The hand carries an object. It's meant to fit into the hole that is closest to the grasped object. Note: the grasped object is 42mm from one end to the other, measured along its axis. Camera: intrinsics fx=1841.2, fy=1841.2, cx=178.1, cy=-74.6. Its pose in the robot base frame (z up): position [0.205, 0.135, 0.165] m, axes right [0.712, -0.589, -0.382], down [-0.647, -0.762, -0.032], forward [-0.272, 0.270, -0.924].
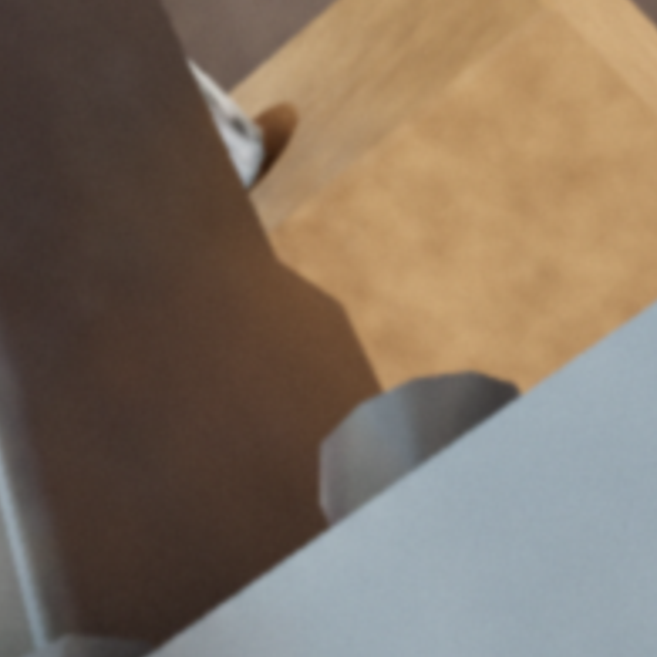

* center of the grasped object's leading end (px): (211, 187)
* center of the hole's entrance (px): (239, 163)
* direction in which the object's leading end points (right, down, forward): [0.67, 0.67, 0.31]
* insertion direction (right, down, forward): [0.70, 0.68, 0.21]
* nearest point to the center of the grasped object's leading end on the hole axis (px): (226, 151)
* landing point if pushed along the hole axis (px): (225, 200)
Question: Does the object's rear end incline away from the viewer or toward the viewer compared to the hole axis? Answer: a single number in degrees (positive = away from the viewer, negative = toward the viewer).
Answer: -6
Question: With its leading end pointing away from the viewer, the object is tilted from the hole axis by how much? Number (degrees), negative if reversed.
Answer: 6
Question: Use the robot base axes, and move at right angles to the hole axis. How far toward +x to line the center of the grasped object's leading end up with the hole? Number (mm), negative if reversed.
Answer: 1.1
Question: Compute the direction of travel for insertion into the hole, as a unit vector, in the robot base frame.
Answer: [0.00, -0.87, -0.49]
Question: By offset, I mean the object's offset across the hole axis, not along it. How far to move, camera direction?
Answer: 2.7 mm away from the camera.
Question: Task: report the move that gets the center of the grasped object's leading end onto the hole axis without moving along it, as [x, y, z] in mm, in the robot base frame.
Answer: [1.1, 1.6, -2.8]
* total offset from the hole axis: 3.4 mm
